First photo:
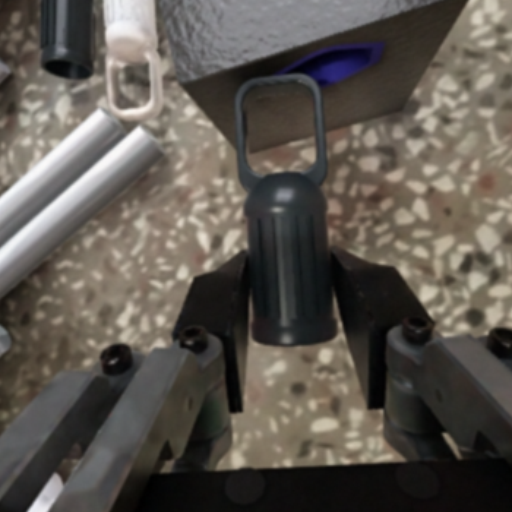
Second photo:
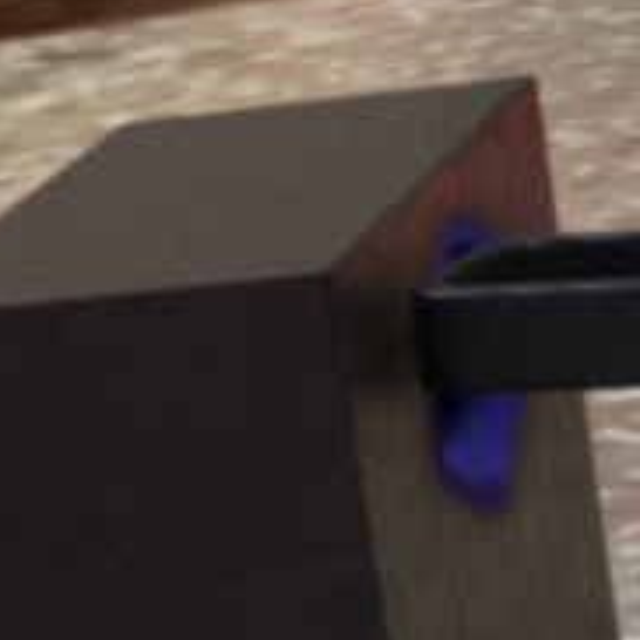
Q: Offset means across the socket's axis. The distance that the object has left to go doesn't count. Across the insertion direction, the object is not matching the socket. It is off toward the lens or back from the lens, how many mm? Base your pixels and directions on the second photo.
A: Toward the lens, 17.9 mm.

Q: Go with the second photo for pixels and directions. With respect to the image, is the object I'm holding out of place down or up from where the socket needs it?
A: up

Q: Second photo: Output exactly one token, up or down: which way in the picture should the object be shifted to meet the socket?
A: down

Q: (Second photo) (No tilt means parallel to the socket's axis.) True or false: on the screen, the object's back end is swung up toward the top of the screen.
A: False

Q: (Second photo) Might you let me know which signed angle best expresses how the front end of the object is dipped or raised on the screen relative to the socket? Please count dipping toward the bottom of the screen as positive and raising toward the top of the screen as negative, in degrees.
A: -3°

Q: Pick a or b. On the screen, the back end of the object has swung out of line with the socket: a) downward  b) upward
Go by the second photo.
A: a

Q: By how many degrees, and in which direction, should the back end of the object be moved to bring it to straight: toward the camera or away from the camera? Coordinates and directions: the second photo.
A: 10°, away from the camera

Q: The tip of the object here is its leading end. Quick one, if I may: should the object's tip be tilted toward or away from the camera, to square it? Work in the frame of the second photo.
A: Toward
